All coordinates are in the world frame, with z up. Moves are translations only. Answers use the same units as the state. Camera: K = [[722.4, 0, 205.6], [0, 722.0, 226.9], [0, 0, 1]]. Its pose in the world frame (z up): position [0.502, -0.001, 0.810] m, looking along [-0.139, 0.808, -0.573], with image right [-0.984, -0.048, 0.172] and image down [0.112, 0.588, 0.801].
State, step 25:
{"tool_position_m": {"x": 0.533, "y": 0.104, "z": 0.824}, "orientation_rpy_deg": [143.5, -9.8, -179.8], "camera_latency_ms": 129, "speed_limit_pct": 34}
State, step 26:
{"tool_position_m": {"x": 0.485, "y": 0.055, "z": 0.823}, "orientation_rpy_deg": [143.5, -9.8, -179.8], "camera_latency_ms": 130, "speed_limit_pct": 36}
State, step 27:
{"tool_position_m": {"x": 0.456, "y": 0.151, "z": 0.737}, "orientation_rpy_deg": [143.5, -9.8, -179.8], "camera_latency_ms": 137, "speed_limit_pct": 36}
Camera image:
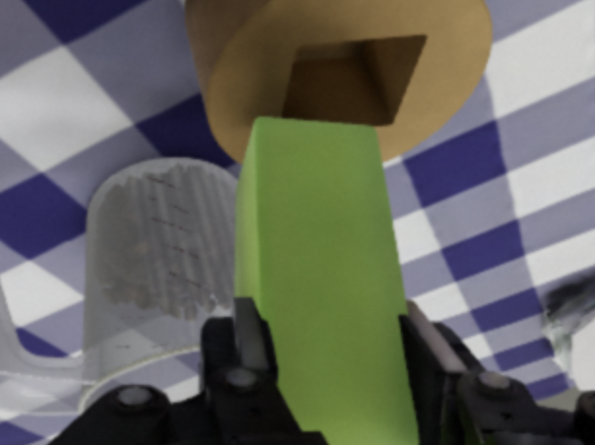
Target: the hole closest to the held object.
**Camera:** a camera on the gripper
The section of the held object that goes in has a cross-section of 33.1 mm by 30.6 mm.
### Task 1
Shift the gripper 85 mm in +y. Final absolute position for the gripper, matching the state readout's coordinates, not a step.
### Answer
{"x": 0.456, "y": 0.236, "z": 0.737}
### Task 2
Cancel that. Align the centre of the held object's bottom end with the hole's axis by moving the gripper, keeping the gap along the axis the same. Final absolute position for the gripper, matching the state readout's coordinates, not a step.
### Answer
{"x": 0.438, "y": 0.147, "z": 0.737}
